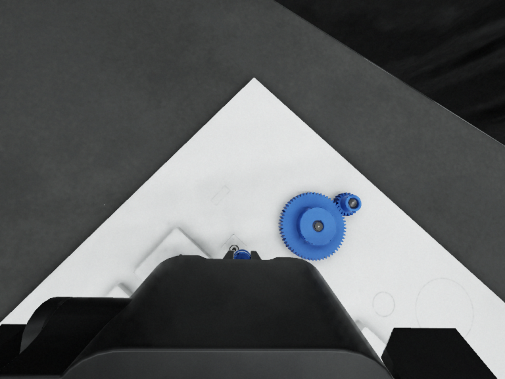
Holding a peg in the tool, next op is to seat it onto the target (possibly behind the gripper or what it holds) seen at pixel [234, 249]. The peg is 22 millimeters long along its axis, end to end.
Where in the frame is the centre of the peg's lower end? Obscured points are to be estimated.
(242, 258)
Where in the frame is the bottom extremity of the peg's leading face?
(242, 268)
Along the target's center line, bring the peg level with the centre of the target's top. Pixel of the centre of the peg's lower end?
(241, 255)
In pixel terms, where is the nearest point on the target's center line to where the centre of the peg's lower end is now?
(234, 252)
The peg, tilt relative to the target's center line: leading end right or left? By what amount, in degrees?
Can't tell exactly from this view: probably between 35° left and 19° right. I'd look again from closer, or from another side.
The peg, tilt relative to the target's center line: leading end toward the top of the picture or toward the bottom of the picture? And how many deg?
Hard to tell from this view: somewhere between 34° up and 19° down. I'd look again from closer, or from another side.
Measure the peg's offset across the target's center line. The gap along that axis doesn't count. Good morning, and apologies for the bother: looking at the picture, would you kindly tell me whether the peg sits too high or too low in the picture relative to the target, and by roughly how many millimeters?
Too low, by 4.7 mm
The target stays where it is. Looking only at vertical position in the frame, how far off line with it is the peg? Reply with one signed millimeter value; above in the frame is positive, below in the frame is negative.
-4.7 mm
